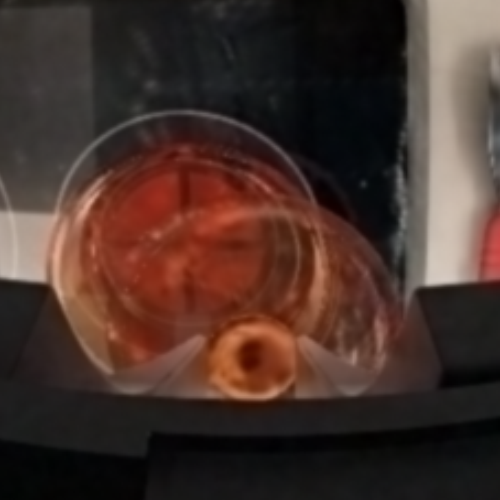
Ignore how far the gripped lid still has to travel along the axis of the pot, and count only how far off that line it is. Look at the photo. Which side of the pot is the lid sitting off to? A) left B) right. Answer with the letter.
B

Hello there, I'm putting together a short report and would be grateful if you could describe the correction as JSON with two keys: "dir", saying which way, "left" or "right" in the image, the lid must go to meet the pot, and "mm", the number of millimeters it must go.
{"dir": "left", "mm": 19}

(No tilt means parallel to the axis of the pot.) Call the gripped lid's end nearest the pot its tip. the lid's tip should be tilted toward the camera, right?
yes

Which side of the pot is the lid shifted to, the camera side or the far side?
The far side, 8 mm.

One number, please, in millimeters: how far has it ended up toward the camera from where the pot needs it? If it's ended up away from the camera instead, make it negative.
-8 mm

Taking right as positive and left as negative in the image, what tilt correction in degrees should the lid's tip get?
-2°

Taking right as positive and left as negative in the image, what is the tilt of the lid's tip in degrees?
2°
